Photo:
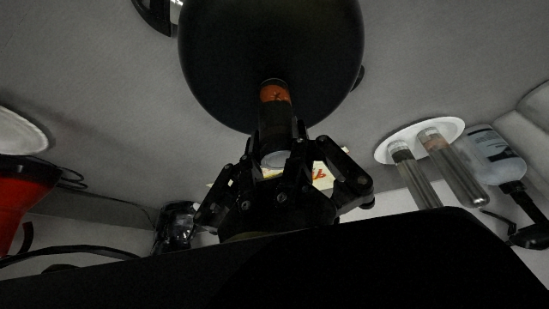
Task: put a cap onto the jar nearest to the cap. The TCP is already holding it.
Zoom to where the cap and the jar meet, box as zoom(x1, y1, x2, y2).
zoom(210, 100, 310, 200)
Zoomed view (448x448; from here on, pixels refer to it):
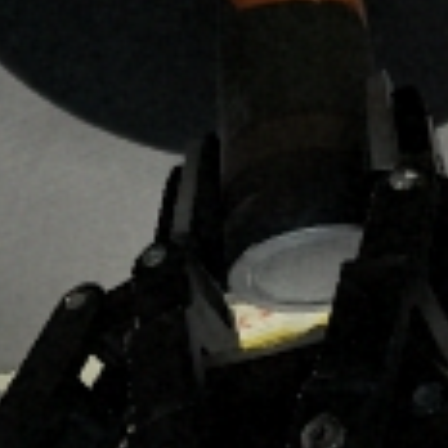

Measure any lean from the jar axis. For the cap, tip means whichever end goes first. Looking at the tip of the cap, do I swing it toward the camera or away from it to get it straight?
Away

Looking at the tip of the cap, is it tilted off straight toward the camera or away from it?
Toward

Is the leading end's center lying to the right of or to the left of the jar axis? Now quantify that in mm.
0.0 mm

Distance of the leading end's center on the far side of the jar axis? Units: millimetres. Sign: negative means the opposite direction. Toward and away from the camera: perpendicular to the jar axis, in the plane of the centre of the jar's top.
+2.3

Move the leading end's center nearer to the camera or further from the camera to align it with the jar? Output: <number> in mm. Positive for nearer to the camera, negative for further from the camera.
+2.3

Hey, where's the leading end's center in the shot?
(312, 225)

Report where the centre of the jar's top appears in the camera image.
(309, 204)

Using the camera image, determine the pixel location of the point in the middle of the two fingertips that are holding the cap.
(300, 129)

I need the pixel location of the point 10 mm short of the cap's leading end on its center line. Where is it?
(318, 263)

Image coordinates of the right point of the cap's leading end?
(400, 212)

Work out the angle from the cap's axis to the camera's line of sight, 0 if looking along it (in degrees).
60 degrees

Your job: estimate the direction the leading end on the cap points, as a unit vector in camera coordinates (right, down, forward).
[-0.12, -0.87, 0.48]

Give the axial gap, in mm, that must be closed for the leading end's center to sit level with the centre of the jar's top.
4.0 mm

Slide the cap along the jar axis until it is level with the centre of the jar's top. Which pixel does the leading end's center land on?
(310, 210)
